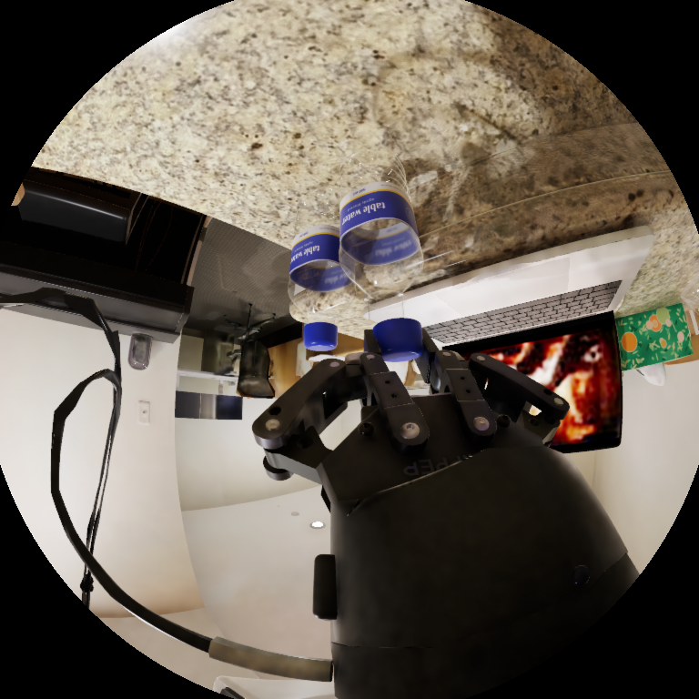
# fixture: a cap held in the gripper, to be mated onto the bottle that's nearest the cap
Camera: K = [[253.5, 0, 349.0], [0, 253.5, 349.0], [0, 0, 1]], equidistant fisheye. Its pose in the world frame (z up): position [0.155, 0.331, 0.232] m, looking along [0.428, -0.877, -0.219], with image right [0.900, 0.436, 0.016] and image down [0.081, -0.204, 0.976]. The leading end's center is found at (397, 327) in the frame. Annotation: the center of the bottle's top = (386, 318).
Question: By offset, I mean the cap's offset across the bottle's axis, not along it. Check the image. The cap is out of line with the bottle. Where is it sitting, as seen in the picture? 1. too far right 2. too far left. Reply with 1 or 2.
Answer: 1
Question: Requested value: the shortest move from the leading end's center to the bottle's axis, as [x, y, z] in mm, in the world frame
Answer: [2.8, -15.2, 0.0]
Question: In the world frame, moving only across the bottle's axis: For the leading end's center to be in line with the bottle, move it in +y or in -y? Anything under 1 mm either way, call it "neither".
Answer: -y
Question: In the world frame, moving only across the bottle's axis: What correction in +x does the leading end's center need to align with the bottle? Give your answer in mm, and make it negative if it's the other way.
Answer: 2.8
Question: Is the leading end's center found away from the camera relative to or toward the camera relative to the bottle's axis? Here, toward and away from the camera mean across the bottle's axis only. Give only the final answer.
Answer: toward
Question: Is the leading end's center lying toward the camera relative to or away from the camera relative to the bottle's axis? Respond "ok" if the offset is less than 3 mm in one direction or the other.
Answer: toward
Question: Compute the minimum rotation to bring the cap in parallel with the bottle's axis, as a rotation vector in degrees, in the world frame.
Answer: [4, 2, 0]
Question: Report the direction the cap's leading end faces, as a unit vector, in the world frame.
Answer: [0.03, -0.08, -1.00]
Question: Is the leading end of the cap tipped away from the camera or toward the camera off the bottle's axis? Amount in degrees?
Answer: away, 4°
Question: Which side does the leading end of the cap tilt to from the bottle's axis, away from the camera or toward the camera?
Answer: away
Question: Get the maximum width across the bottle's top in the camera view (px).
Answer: 35 px
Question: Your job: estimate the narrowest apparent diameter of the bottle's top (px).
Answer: 12 px
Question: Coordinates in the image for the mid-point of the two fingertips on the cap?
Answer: (394, 341)
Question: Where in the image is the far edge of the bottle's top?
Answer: (387, 324)
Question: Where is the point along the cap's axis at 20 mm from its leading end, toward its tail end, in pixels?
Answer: (399, 357)
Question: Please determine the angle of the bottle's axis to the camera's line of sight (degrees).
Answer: 71°
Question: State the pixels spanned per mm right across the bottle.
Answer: 1.4
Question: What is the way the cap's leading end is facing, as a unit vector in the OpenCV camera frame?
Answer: [-0.02, -0.95, 0.30]
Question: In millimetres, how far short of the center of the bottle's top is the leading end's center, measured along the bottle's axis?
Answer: 11.2 mm
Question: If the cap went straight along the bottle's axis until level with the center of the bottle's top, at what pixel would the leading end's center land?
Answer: (395, 311)
